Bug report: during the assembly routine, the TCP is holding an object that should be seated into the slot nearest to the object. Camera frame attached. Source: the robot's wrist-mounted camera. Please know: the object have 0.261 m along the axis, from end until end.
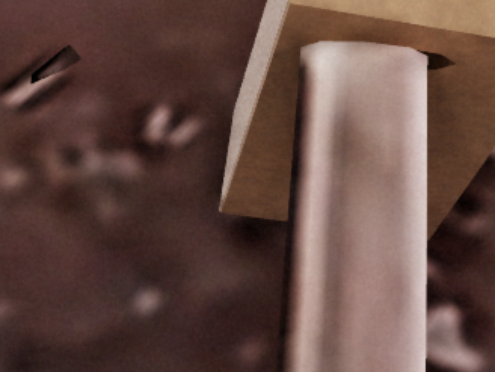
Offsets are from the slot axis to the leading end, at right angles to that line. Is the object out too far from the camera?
No

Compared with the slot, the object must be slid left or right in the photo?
Right

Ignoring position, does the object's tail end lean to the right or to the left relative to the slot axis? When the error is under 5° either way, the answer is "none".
none

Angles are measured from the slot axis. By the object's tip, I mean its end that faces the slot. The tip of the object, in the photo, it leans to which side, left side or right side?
left

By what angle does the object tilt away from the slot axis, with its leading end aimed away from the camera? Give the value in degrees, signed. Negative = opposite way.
+1.0

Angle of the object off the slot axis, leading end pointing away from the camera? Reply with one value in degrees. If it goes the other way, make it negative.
+1.0
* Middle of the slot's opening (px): (390, 57)
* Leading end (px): (364, 51)
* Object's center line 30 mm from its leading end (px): (353, 323)

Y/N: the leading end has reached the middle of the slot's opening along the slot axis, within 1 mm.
Yes
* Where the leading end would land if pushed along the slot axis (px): (364, 46)
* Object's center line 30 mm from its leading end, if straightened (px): (342, 324)
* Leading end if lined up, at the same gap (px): (390, 62)
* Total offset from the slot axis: 3.6 mm
